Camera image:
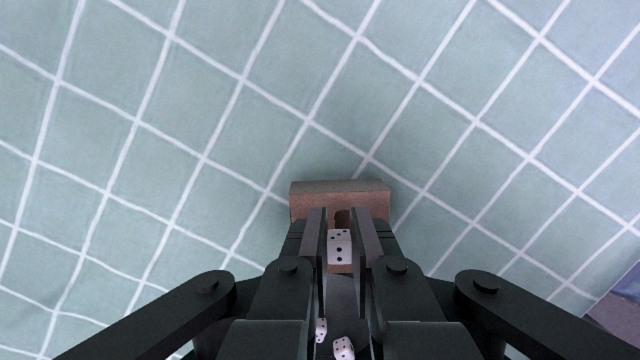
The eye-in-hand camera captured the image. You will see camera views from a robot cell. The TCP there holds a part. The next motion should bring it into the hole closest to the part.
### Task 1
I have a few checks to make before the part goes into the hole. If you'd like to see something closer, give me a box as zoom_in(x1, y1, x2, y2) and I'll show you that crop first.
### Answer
zoom_in(250, 150, 380, 280)
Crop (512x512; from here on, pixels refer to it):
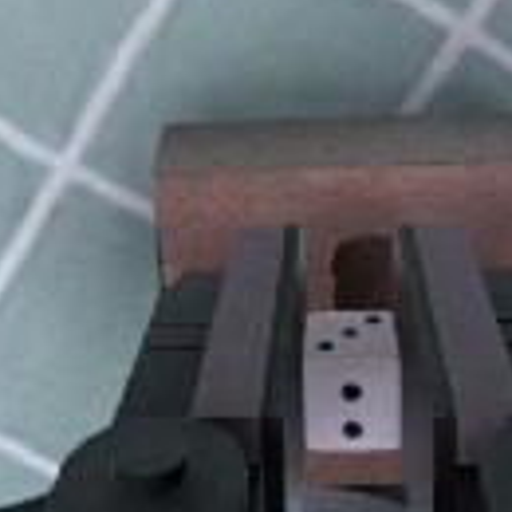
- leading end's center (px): (350,350)
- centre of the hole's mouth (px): (399,295)
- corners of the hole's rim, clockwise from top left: (331,237), (466,231), (464,351), (334,357)
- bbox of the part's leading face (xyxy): [298, 305, 401, 394]
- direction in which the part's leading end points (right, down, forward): [0.05, -0.32, 0.94]
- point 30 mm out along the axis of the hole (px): (440,429)
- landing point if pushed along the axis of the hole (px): (336,274)
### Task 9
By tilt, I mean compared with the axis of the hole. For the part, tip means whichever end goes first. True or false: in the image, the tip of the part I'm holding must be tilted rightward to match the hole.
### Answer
False
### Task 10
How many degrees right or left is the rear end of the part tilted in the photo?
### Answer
5° left.
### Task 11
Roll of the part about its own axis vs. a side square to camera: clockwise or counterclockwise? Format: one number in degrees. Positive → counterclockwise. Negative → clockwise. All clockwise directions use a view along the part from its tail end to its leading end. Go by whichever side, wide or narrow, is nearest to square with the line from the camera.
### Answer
0
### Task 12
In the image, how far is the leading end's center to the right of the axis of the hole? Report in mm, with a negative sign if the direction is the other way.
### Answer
-7.3
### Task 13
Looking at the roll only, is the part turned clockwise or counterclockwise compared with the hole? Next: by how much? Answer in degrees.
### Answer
counterclockwise, 1°
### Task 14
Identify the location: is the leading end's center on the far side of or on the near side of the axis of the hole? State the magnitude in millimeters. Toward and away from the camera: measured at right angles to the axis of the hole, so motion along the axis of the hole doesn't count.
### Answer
near side, 5.0 mm
